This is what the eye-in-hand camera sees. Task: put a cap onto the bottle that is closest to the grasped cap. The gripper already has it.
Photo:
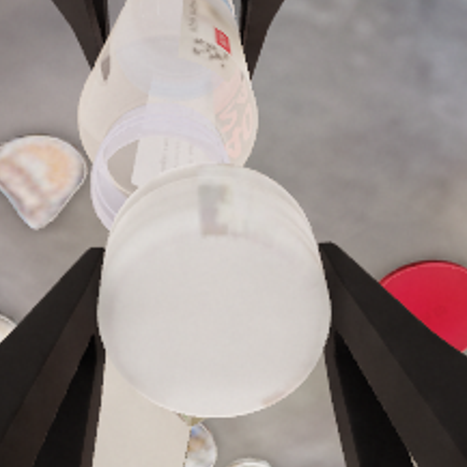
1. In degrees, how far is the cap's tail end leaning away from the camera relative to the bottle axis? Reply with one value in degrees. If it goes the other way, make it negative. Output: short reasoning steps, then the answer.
If it were straight, the cap would be seen about 39° from end-on
It's seen about 34° from end-on
Its tail end leans 39 - 34 = 5° towards the camera, so its leading end points away from the camera
Answer: -5
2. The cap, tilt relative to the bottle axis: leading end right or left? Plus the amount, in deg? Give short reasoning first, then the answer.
Leading end at (210, 255)
20 mm back along its center line: (214, 325)
If it were straight, that would be at (213, 335)
The difference has a component of 0.0 px right
At about 5.95 px/mm, that's 0.0 / 5.95 = 0.0 mm
Its tail end leans asin(0.0 / 20) = 0° that way
Answer: 0°
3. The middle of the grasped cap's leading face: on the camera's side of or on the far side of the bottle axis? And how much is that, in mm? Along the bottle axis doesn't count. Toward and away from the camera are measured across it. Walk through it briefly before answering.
Leading end at (210, 255), bottle at (160, 194)
Gap along the axis ≈ 26.8 mm
Pushed straight on, it lands at (208, 182)
Its miss has a component of 14.1 px towards the camera
Scale that way ≈ 3.48 px/mm
Offset = 14.1 / 3.48 = 4.1 mm
Answer: 4.1 mm to the camera's side
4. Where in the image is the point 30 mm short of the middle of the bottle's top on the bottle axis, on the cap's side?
(150, 280)
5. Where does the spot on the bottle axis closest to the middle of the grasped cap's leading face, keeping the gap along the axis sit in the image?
(151, 269)
